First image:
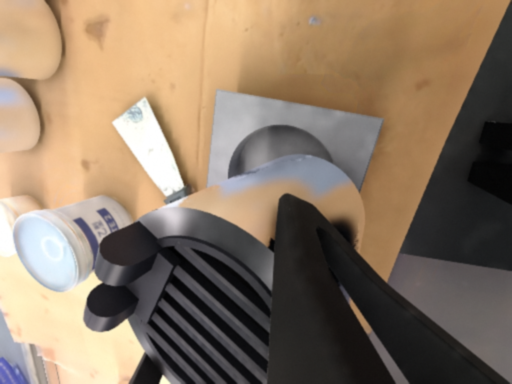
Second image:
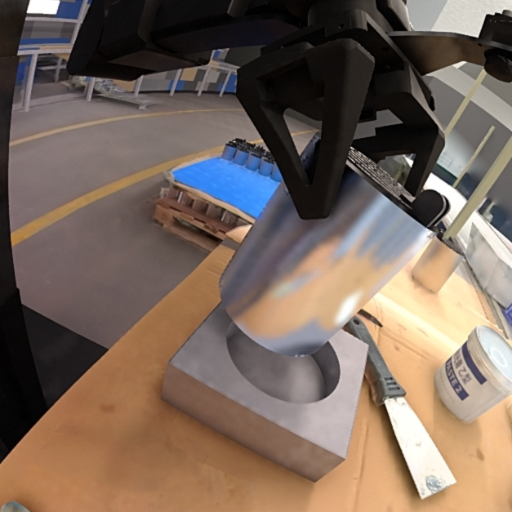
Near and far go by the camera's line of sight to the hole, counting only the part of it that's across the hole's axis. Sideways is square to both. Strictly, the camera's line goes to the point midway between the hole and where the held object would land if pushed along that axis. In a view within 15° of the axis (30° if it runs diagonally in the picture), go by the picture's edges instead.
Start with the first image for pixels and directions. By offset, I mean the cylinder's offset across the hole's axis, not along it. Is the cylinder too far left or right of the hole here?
right

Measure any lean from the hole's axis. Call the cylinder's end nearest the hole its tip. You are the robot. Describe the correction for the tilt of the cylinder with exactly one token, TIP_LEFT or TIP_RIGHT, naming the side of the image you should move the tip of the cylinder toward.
TIP_LEFT

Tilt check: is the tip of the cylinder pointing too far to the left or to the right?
right

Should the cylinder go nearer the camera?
Yes

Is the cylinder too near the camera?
No

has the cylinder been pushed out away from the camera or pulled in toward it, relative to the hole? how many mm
pushed out away from the camera, 7.7 mm
